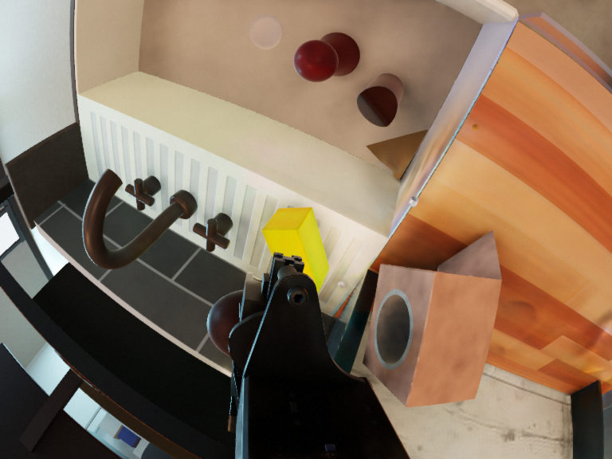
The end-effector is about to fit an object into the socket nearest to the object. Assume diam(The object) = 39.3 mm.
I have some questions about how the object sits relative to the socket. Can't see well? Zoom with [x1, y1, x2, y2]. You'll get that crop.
[190, 99, 550, 459]
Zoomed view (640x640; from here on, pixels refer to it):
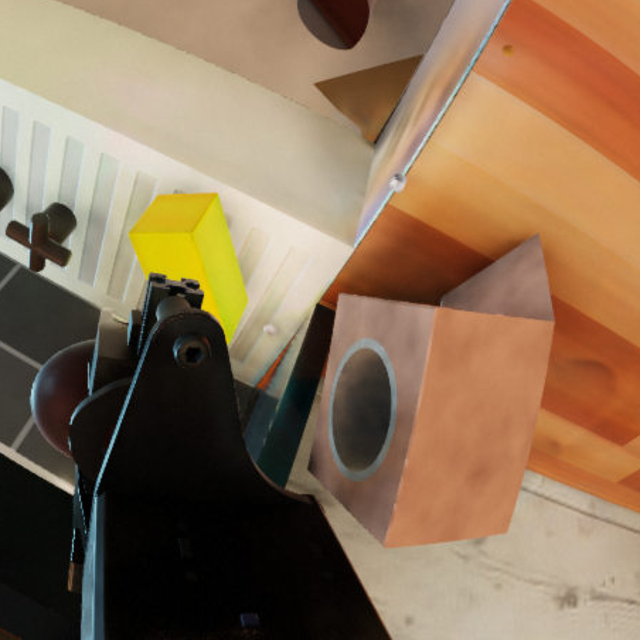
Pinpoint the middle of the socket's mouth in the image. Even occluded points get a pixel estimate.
(358, 409)
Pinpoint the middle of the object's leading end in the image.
(238, 408)
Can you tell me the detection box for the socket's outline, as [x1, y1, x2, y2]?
[332, 347, 391, 471]
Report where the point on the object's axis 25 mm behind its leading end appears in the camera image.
(156, 405)
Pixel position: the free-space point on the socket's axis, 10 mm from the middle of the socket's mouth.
(331, 408)
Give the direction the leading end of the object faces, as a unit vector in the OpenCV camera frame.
[0.98, 0.09, 0.18]
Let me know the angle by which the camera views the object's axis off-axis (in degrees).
75
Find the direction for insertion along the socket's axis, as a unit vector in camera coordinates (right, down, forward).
[0.97, 0.16, 0.17]
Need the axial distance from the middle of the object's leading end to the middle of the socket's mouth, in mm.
39
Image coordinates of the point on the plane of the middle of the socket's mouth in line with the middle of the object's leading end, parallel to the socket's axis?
(354, 416)
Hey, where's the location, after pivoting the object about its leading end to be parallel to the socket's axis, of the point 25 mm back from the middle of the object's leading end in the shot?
(156, 399)
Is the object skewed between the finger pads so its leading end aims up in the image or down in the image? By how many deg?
5° up
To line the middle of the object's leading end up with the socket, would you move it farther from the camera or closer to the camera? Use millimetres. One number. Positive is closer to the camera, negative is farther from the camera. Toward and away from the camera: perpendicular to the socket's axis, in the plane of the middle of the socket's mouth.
3
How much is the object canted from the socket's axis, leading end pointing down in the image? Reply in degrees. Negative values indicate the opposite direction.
-4
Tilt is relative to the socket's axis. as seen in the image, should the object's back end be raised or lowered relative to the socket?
it should be raised.
